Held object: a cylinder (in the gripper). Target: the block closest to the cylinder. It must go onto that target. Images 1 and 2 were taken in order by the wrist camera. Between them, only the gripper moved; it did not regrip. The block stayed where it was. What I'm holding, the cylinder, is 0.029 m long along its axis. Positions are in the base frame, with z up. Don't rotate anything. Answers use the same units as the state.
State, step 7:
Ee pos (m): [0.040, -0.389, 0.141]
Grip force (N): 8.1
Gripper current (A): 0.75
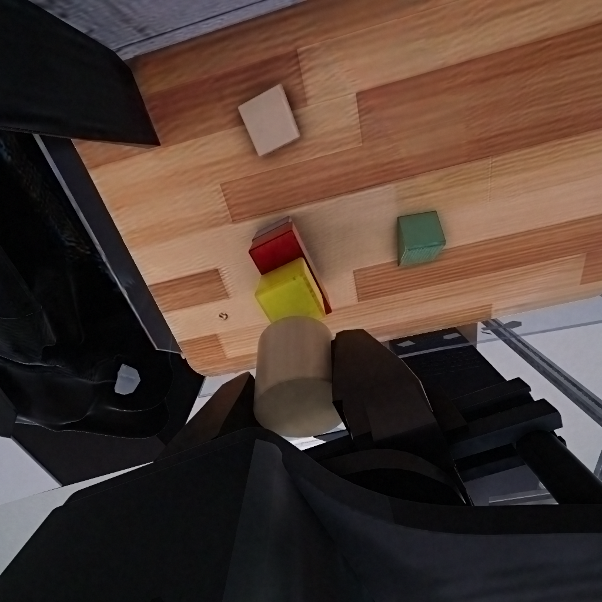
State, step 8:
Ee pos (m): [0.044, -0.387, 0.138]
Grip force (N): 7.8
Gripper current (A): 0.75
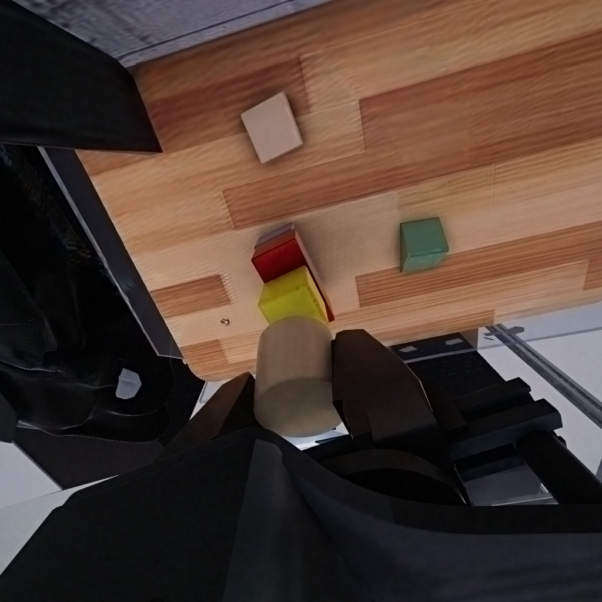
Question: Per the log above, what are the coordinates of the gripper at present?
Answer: [0.044, -0.387, 0.138]

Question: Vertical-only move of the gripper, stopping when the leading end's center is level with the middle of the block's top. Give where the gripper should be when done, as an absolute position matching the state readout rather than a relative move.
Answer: [0.044, -0.387, 0.099]

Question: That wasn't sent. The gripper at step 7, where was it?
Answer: [0.040, -0.389, 0.141]

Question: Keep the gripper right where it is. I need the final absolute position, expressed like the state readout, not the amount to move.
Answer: [0.044, -0.387, 0.138]
